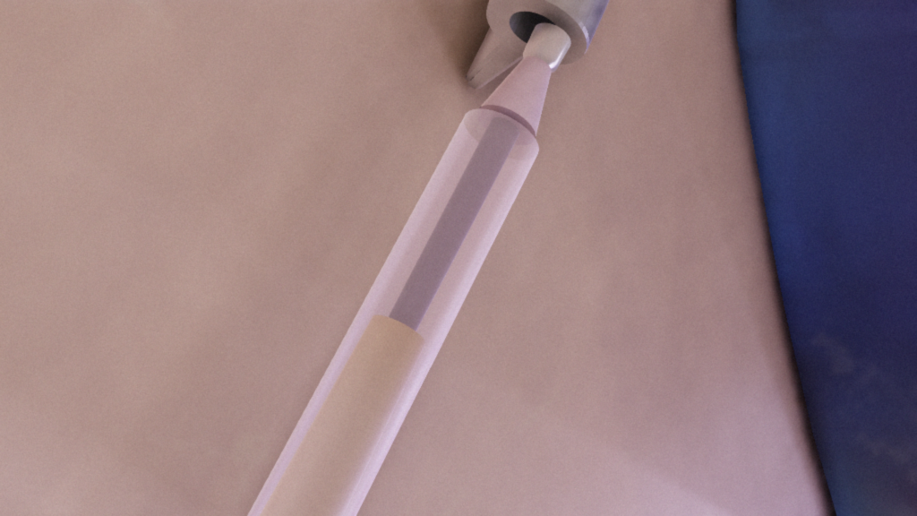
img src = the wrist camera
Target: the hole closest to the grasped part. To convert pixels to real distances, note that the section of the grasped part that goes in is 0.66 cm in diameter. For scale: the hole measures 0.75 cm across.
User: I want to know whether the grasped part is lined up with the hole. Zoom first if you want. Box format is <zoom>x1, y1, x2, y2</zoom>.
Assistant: <zoom>390, 0, 670, 280</zoom>
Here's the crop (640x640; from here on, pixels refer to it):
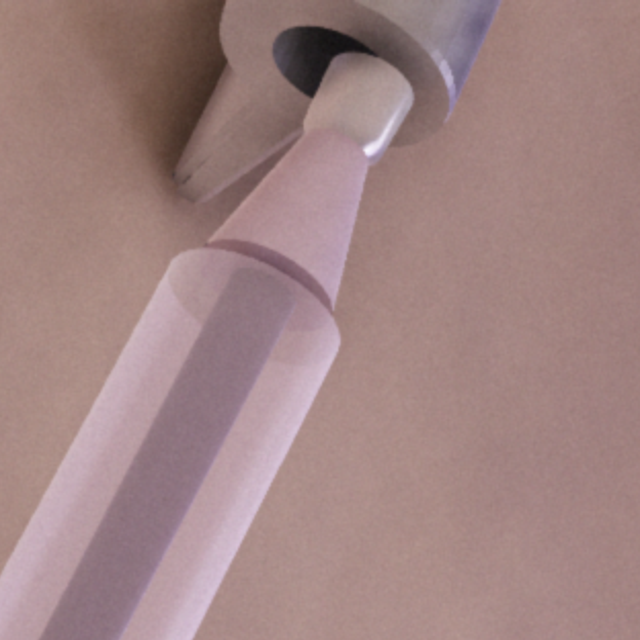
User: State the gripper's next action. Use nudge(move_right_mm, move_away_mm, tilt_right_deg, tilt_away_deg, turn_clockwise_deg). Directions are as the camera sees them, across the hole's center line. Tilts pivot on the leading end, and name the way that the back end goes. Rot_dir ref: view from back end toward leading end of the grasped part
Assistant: nudge(-2.3, 2.0, 2, 1, 0)
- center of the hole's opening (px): x=333, y=69
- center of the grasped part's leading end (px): x=371, y=84
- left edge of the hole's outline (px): x=273, y=41
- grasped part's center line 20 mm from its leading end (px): x=222, y=367
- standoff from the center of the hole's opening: 1.1 mm
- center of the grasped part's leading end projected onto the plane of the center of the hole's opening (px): x=377, y=69
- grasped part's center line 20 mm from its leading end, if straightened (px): x=235, y=377
